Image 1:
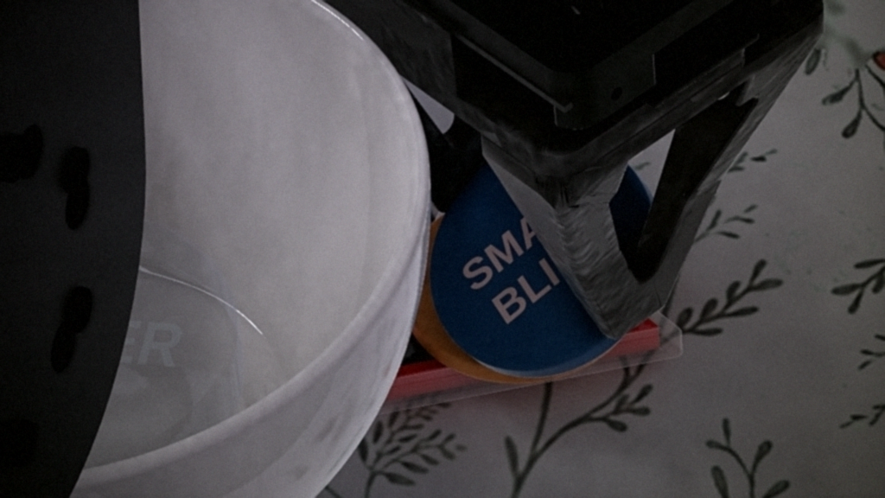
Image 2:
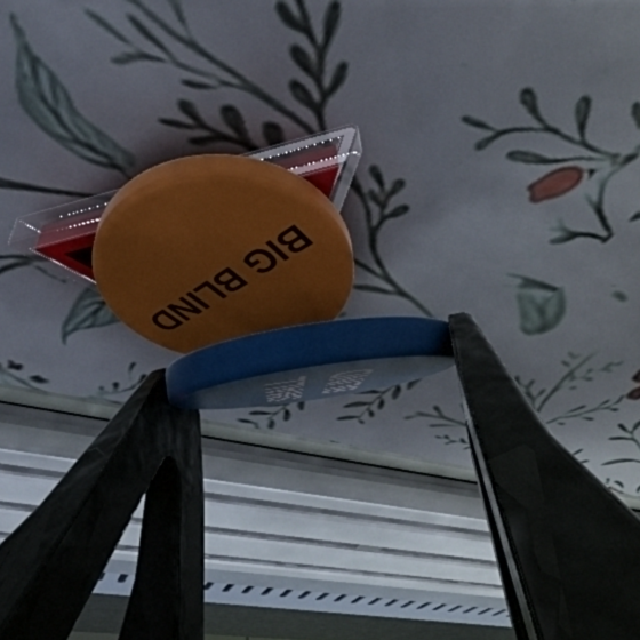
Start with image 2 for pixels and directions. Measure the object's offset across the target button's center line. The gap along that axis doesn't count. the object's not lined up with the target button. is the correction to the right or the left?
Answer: to the left
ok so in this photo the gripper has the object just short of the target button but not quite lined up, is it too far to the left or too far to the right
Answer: too far to the right
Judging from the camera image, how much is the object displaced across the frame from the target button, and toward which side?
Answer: 15.1 mm toward the right
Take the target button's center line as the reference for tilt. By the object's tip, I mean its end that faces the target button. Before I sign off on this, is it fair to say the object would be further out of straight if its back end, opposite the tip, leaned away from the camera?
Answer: Yes
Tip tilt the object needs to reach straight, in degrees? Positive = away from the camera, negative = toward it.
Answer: +28°
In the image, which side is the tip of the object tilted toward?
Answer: Left
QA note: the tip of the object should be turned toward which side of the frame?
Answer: Right
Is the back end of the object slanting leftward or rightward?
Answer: It slants rightward.
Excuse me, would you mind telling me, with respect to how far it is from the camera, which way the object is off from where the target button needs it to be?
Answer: Too near the camera
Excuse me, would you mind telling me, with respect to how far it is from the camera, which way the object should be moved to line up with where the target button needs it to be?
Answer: Farther from the camera
